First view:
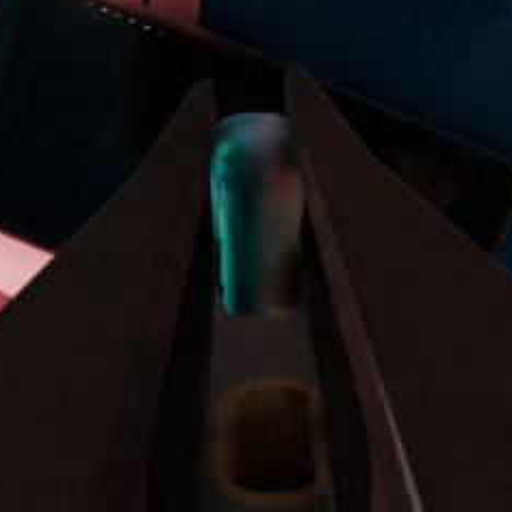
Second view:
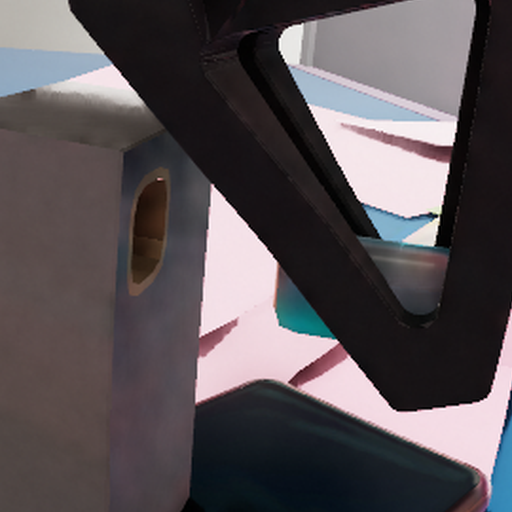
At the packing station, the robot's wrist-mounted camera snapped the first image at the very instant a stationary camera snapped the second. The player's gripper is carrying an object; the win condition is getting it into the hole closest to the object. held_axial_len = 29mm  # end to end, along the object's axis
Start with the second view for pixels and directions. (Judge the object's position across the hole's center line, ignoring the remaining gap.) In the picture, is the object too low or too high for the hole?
It's too low in the picture.
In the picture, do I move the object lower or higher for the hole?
Move it higher in the picture.
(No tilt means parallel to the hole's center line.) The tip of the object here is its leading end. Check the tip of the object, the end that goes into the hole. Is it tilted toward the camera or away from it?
Away from it
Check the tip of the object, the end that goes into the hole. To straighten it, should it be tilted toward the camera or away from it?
Toward the camera
